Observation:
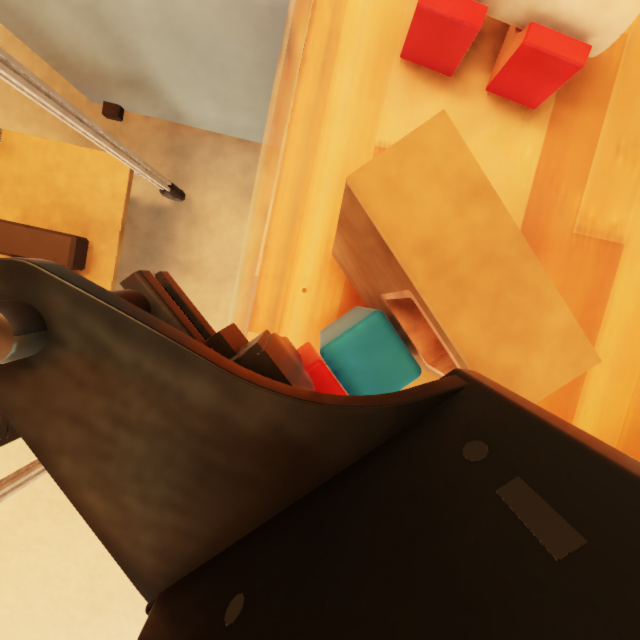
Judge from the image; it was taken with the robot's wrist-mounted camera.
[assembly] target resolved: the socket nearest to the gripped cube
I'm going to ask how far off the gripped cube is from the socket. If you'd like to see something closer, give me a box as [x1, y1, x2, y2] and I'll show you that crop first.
[250, 230, 510, 490]
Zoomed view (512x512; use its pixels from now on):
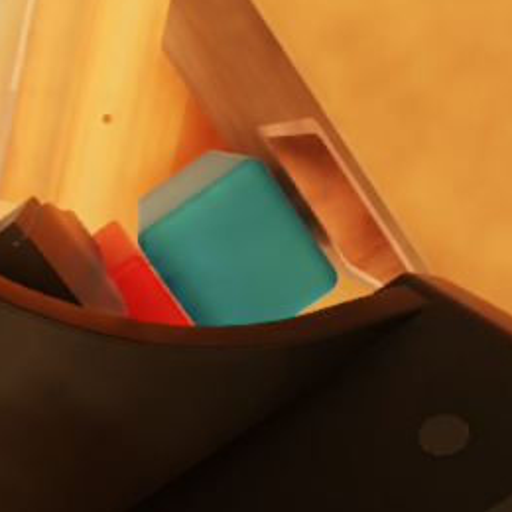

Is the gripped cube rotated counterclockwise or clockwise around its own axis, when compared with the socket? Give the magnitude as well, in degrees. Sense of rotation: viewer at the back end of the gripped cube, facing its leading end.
7 degrees clockwise

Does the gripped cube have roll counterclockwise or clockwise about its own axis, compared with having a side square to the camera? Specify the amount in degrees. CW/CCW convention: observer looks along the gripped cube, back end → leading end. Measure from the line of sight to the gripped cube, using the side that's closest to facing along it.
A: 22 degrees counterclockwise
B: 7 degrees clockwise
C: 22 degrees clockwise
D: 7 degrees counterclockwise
C

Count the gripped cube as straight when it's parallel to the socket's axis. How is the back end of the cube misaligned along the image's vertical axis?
Tilted down

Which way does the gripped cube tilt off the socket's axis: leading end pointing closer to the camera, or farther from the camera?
farther

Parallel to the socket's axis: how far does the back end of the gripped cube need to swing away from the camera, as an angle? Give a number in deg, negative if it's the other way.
5

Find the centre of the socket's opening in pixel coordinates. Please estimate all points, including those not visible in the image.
(336, 210)

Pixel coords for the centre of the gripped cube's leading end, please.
(174, 299)

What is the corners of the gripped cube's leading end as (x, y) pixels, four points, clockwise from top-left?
(114, 215), (199, 330), (255, 411), (139, 253)

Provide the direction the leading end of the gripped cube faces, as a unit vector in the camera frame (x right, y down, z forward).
[0.80, -0.59, 0.06]

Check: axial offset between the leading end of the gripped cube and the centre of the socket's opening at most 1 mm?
no

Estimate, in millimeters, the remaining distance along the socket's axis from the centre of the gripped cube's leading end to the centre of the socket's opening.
29.6 mm

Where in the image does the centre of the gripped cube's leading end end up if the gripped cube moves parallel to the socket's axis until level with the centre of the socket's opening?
(326, 198)

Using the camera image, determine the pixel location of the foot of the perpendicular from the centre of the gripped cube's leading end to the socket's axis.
(182, 312)
